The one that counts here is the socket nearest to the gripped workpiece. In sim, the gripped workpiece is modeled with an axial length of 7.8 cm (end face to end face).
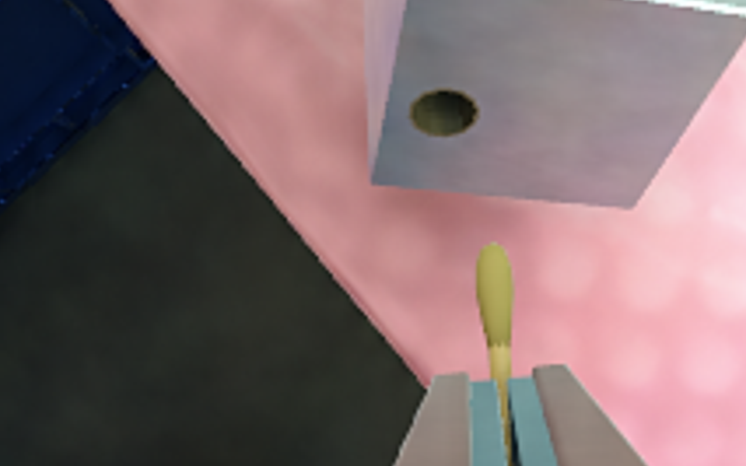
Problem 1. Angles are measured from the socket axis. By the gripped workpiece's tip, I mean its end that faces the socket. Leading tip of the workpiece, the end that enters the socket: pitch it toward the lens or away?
Away
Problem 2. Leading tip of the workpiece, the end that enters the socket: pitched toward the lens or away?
Toward the lens
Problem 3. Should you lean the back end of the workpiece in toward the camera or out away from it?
toward
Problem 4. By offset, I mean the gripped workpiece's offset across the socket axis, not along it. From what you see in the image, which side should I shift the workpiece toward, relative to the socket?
The left
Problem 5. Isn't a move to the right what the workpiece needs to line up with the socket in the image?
No
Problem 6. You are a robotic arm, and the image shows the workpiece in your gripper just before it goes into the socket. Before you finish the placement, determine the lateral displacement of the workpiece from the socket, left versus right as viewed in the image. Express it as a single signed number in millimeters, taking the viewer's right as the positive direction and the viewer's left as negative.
+5.2 mm
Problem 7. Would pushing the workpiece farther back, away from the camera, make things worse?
No
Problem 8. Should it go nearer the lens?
No
